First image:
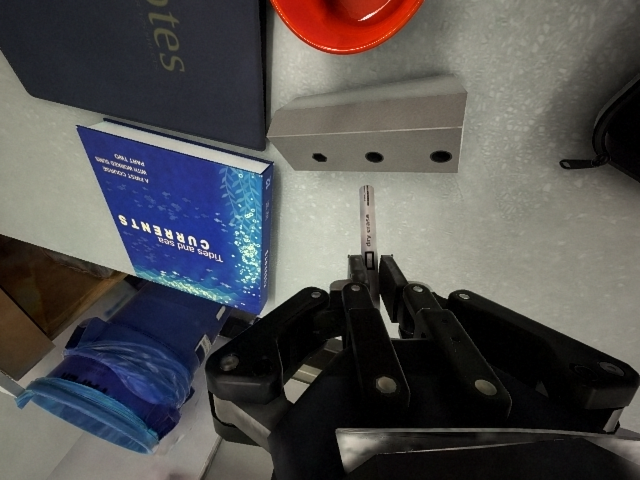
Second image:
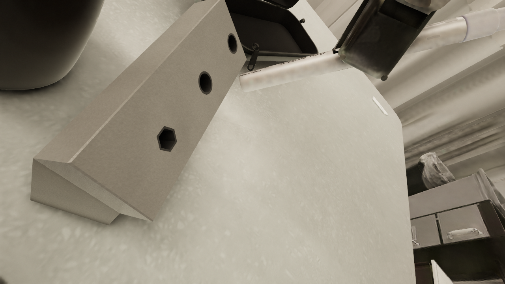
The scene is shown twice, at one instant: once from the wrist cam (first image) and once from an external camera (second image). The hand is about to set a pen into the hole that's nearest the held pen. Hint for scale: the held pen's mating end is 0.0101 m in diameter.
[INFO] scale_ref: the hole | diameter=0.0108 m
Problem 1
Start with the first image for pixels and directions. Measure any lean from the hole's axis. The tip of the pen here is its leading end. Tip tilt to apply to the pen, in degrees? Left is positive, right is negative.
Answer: -13°

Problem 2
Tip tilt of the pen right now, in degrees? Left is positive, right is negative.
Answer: +13°

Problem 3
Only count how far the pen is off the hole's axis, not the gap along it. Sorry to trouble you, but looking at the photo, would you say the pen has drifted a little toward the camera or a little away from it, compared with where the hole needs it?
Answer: away

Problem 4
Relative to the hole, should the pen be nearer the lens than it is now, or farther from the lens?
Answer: Nearer

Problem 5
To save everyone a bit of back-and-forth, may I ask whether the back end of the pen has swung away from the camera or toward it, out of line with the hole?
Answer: Toward

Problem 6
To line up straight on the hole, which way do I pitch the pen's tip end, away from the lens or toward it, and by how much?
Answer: Toward the lens, 6°
